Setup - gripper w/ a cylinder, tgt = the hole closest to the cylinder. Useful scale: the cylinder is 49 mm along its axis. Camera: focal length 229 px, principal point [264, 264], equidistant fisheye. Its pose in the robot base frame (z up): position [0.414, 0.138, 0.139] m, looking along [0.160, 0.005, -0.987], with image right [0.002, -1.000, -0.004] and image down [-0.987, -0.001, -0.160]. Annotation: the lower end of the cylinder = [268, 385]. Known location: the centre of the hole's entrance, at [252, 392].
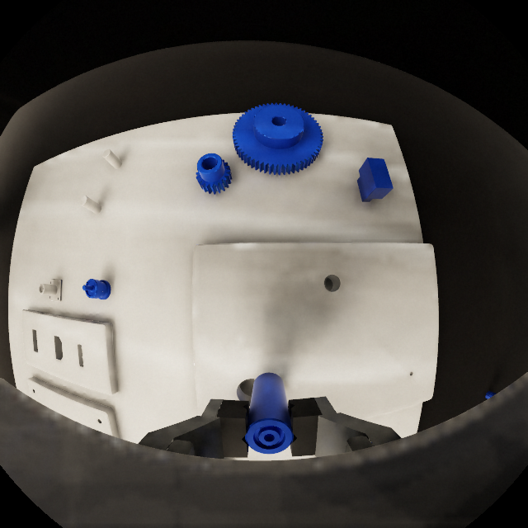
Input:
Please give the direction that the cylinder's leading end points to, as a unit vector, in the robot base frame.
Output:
[0.02, -0.01, -1.00]
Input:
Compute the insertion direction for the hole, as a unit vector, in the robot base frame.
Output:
[0.00, 0.00, -1.00]
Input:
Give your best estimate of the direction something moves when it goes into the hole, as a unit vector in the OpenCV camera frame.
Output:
[0.00, 0.16, 0.99]
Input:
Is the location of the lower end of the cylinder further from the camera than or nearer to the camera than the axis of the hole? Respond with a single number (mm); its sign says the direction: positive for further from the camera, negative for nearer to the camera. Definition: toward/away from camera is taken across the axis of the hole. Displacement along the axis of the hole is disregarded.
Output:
-5
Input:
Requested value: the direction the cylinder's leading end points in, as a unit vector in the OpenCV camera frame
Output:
[0.02, 0.14, 0.99]
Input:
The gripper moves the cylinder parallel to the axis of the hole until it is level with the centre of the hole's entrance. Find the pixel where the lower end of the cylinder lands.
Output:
[268, 385]
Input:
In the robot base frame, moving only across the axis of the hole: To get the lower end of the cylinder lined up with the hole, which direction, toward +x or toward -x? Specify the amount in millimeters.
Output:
4 mm -x
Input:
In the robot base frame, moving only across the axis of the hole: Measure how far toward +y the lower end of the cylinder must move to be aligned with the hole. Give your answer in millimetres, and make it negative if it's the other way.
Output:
9
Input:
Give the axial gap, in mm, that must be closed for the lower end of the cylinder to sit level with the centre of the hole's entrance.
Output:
0 mm
